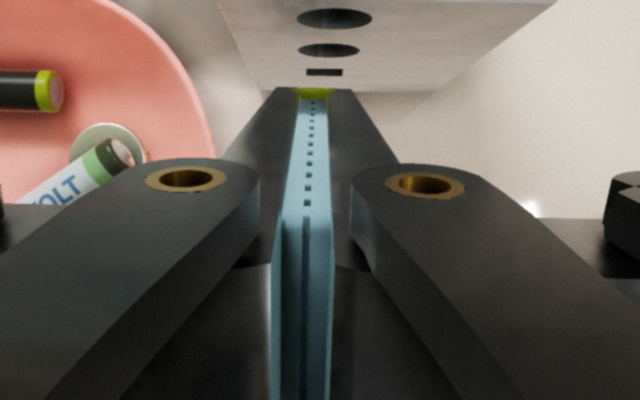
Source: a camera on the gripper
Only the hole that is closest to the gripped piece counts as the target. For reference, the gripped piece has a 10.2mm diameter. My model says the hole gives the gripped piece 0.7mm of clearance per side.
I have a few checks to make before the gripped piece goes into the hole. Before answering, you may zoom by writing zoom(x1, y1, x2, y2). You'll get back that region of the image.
zoom(220, 0, 410, 190)
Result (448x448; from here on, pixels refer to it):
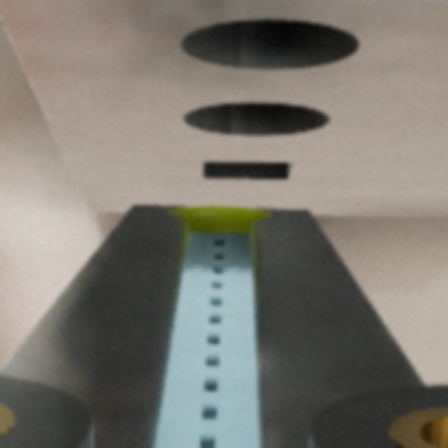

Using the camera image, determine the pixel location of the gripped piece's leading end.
[218, 215]

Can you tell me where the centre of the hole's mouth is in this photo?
[256, 120]

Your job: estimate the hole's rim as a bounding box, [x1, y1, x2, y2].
[183, 102, 329, 135]

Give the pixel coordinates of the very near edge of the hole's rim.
[257, 102]

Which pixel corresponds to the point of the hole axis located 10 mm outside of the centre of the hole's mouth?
[255, 244]

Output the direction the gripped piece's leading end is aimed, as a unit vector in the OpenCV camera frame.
[0.01, -1.00, 0.00]

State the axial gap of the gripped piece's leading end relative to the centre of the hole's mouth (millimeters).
8 mm

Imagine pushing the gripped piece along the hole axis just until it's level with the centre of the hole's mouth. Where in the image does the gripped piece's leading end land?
[219, 109]

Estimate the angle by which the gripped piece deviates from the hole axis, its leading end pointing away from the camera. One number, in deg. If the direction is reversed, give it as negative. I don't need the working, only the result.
1.0

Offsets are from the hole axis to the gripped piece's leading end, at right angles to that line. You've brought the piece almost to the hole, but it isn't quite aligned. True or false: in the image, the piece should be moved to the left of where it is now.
False

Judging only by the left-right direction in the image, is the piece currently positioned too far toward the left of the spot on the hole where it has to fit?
Yes
